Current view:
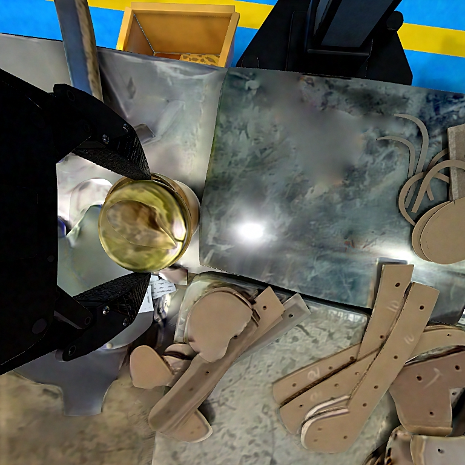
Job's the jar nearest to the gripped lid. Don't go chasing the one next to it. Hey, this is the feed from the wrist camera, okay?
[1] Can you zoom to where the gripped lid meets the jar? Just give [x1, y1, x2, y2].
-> [60, 140, 240, 320]
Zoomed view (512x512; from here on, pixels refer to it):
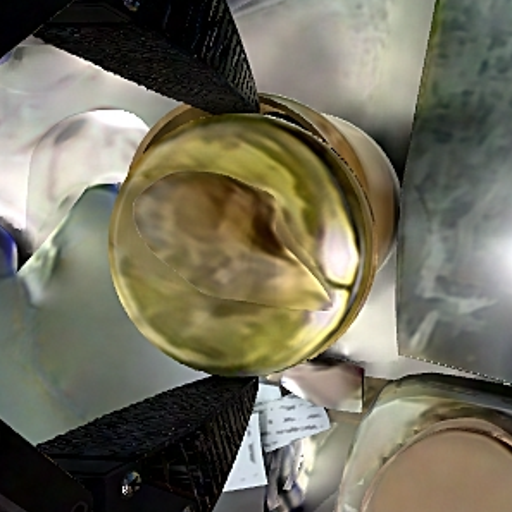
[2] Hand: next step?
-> Tilt the gripped lid's back end 6 degrees toward the bottom of the picture, pivoting on its leading end. Shift the gripped lid 0.013 m toward the top of the picture and 0.008 m further from the camera. Then guide it straight on.
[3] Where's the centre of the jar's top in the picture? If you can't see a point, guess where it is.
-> x=236, y=209
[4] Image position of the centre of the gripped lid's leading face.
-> x=251, y=246
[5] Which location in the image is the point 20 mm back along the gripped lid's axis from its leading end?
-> x=218, y=245
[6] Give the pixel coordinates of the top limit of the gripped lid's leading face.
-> x=237, y=118
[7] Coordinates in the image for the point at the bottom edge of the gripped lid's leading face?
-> x=265, y=373
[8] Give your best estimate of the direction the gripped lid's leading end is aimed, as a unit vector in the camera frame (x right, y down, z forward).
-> [0.05, -0.01, 1.00]
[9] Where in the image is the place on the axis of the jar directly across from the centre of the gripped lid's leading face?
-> x=223, y=210
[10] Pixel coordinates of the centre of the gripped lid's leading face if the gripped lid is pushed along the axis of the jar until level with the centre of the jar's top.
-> x=263, y=244
